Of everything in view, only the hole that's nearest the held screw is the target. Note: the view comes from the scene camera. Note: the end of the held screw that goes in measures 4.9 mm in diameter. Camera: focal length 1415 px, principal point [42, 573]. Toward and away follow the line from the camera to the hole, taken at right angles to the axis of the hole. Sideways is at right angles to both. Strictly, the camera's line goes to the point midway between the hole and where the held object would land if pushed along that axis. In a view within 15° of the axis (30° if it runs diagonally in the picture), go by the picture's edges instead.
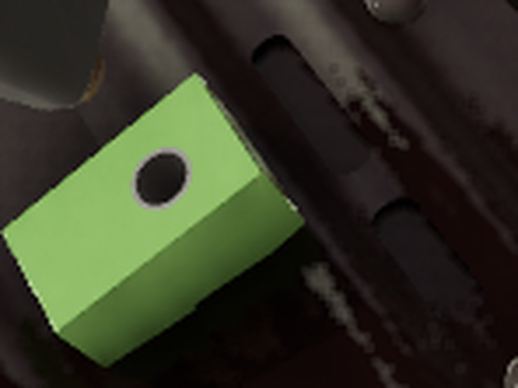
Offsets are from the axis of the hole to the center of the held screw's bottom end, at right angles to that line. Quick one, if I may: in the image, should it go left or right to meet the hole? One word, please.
left

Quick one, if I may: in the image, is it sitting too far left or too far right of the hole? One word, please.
right

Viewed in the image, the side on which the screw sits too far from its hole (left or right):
Right

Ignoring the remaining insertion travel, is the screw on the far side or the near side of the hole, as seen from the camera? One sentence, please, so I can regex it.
It is on the far side.

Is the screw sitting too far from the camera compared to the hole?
Yes
